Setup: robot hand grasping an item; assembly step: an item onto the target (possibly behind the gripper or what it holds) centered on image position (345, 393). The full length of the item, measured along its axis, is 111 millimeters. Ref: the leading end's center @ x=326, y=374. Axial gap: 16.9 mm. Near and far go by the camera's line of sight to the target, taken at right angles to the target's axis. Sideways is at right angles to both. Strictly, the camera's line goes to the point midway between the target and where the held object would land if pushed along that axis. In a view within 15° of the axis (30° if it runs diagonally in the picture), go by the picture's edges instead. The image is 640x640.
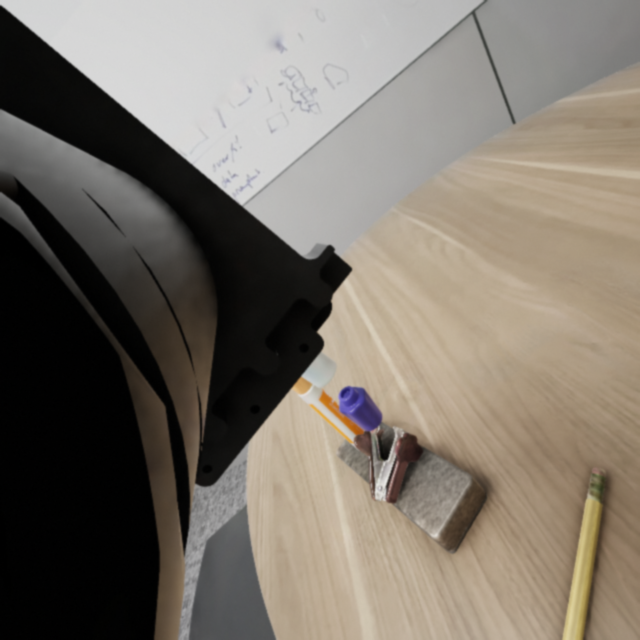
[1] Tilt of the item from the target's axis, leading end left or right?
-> Right
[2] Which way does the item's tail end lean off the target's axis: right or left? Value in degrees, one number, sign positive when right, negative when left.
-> -10
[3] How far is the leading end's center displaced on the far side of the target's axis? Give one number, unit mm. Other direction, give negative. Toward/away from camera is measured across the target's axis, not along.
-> +2.9
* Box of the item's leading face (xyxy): [315, 360, 337, 387]
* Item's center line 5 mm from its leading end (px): x=319, y=369
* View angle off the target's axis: 52°
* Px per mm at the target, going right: 1.7
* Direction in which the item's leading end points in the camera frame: [0.73, 0.56, 0.40]
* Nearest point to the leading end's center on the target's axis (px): x=328, y=375
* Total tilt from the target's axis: 10°
